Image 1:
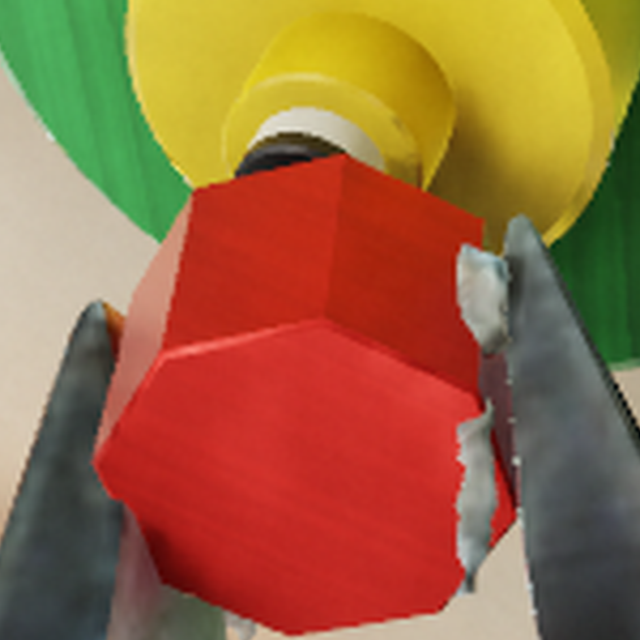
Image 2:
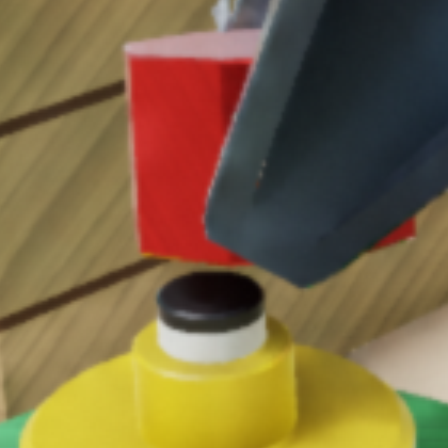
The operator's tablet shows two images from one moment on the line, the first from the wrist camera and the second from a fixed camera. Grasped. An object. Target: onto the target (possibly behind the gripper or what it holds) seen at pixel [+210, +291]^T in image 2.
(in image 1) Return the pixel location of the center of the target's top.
[297, 207]
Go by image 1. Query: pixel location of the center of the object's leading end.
[327, 311]
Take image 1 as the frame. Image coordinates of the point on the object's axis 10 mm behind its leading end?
[313, 429]
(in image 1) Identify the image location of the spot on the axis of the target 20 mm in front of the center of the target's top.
[168, 449]
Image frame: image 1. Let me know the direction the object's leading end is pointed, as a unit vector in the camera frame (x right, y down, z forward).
[0.11, -0.61, 0.79]
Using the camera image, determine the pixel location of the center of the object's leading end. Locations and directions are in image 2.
[273, 240]
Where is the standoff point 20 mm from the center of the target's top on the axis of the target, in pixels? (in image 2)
[196, 35]
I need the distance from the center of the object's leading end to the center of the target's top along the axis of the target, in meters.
0.0031 m
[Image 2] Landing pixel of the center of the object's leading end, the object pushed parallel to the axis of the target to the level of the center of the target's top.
[274, 279]
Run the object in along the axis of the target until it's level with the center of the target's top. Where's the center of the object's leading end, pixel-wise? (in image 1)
[344, 276]
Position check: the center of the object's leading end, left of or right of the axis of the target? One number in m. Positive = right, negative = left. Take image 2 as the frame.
0.0048
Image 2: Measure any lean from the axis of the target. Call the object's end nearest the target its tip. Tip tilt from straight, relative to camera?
14° toward the camera.
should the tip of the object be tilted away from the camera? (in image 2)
yes
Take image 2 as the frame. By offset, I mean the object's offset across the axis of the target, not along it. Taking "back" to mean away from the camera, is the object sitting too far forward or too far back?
too far back
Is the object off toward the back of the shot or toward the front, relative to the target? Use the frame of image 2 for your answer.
Toward the back
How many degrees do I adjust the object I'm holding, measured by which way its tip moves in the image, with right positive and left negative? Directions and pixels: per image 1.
11°
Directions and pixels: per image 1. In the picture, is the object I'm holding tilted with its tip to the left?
Yes
